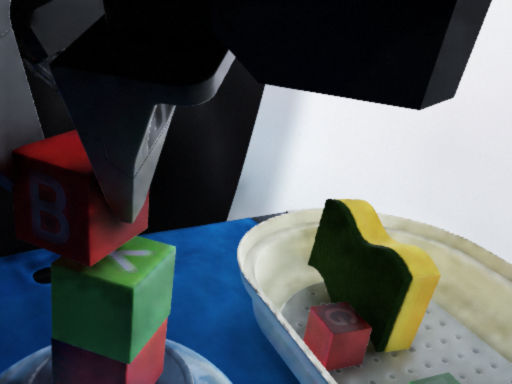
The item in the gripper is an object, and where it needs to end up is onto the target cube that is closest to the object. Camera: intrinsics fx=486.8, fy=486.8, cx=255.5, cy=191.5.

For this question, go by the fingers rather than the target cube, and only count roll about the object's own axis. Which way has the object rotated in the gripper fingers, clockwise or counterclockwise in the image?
Clockwise
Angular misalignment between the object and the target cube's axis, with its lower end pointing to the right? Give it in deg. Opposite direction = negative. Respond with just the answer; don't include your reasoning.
1
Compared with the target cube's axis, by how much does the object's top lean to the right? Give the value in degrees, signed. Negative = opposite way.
-1
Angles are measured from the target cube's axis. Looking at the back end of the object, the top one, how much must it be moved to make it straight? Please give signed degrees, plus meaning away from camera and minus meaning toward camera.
+2°
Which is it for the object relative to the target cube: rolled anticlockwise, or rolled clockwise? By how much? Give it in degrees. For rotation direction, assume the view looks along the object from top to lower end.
Clockwise, 7°
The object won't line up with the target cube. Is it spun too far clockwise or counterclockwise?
It's spun 7° too far clockwise.
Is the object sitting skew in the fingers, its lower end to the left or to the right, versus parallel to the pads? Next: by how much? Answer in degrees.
0°
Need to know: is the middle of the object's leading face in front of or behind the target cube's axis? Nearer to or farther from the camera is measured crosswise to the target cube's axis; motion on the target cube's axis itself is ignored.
Behind
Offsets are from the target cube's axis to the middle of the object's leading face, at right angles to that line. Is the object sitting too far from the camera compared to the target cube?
Yes
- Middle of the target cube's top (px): (117, 253)
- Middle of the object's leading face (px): (85, 233)
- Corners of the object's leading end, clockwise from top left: (14, 238), (81, 204), (148, 228), (89, 268)
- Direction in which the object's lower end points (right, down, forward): [-0.13, 0.90, 0.41]
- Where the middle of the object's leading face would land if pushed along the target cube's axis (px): (84, 245)
